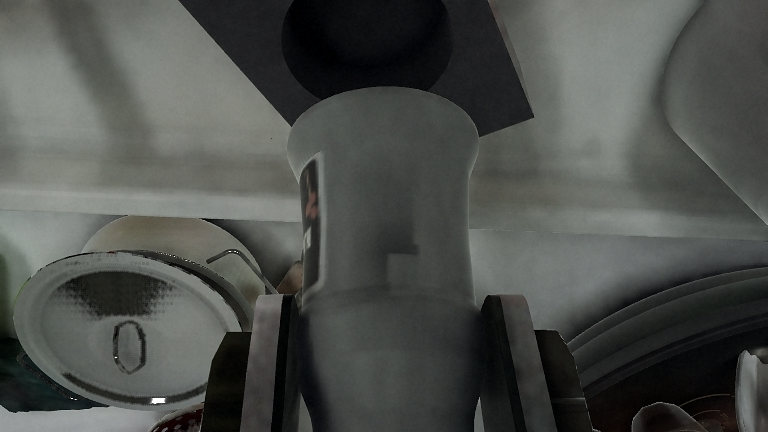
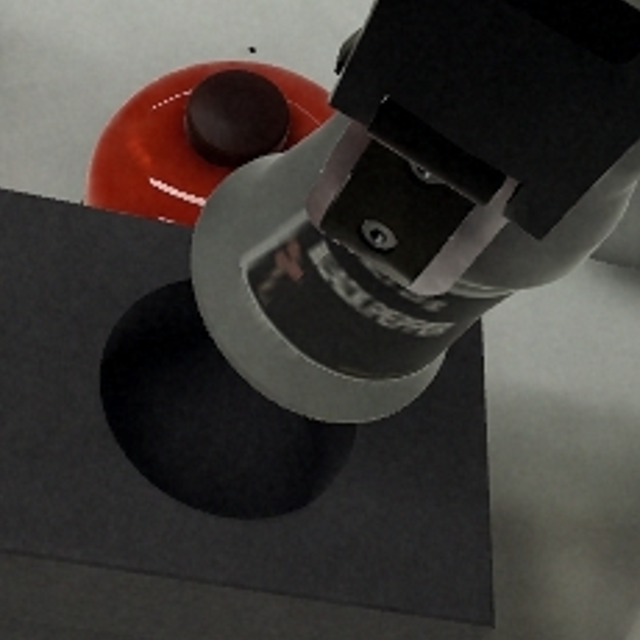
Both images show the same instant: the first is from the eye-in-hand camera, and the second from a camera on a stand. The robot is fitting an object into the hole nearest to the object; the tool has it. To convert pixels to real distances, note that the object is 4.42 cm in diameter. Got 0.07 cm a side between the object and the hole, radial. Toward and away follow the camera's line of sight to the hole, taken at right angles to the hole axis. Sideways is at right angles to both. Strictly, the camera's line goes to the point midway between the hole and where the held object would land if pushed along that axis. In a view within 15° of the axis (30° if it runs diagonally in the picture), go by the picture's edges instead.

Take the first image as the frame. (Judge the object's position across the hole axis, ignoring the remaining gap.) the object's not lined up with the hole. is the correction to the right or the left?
to the left

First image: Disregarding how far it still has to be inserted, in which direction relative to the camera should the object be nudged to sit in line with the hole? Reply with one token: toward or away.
toward

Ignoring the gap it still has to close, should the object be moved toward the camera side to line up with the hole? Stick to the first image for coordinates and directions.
Yes

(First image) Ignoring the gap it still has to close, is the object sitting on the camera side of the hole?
No

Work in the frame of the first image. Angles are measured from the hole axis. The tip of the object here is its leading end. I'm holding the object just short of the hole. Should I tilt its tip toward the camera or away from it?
Away from the camera.
